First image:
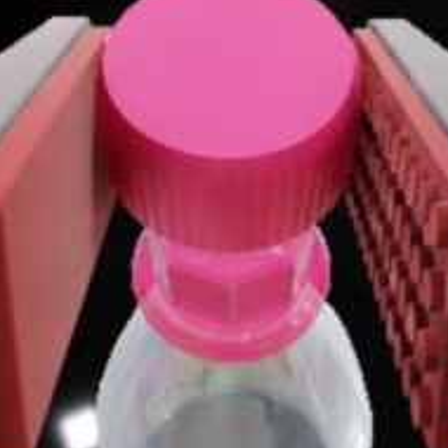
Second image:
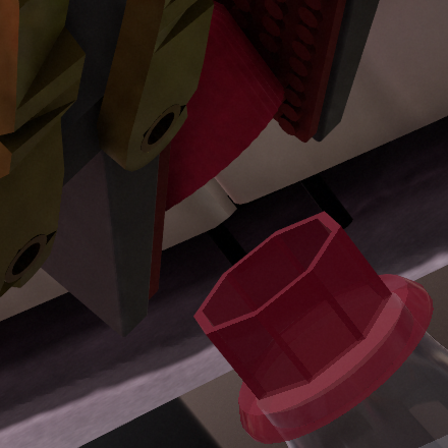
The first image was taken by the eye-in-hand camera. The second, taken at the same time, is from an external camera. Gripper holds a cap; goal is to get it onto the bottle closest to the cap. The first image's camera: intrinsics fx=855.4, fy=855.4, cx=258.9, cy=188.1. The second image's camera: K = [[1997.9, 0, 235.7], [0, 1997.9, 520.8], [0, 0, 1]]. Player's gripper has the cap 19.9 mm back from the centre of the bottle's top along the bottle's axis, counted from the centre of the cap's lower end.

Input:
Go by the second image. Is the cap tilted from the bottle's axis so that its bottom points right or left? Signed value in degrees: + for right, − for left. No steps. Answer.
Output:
-1
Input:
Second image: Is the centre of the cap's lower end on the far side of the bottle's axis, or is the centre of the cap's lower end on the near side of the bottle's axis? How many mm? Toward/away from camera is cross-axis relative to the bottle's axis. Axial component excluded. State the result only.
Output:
near side, 3 mm
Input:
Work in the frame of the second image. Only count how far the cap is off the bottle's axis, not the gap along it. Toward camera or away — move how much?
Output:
3 mm away from the camera.
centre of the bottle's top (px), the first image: [230, 211]
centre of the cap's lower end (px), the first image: [229, 147]
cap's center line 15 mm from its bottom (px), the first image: [228, 64]
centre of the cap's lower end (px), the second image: [190, 157]
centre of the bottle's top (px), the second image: [265, 271]
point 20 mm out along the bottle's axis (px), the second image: [177, 159]
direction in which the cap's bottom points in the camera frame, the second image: [0.59, 0.71, 0.39]
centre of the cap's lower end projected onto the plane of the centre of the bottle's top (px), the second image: [278, 271]
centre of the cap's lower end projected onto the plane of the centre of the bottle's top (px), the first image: [230, 232]
